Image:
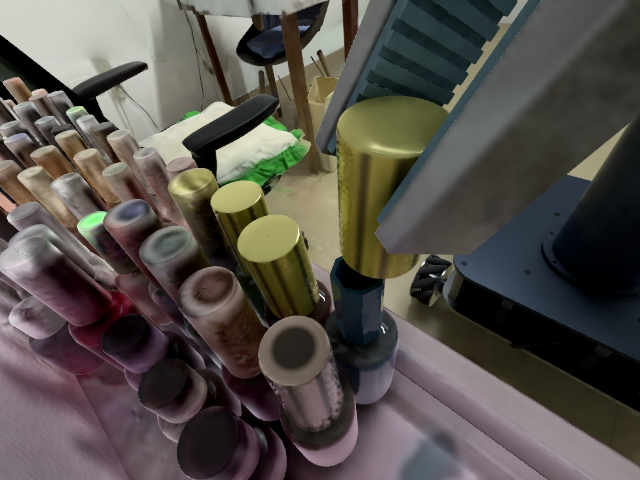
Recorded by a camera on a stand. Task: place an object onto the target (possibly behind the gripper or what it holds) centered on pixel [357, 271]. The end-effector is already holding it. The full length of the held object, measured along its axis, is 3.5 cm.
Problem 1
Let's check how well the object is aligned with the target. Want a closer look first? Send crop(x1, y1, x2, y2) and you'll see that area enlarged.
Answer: crop(260, 80, 530, 350)
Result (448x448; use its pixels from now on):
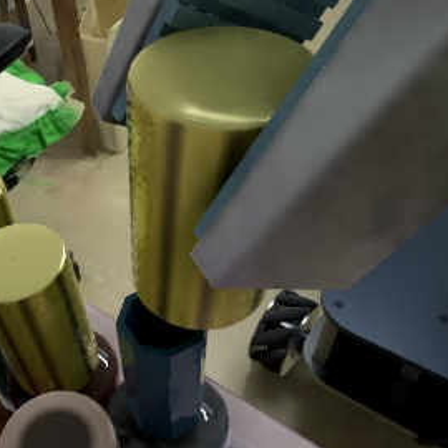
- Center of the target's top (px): (162, 317)
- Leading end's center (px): (198, 275)
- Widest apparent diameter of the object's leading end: 135 px
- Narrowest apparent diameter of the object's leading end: 104 px
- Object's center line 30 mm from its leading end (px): (219, 111)
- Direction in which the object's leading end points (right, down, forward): [0.07, 0.63, 0.77]
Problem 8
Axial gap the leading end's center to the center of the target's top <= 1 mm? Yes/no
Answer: No
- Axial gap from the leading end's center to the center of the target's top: 1.1 cm
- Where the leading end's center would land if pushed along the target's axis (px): (196, 315)
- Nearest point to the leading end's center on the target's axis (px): (160, 277)
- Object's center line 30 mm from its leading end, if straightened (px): (206, 101)
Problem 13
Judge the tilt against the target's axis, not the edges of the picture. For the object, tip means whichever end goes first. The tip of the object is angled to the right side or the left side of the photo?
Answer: It is angled to the left side.
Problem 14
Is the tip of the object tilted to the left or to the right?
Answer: The tip is tilted to the left.
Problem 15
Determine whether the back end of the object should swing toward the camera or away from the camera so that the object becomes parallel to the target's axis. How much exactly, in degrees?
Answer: Away, 4.2°
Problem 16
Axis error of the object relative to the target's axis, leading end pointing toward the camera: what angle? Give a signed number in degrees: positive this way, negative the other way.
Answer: -4.2
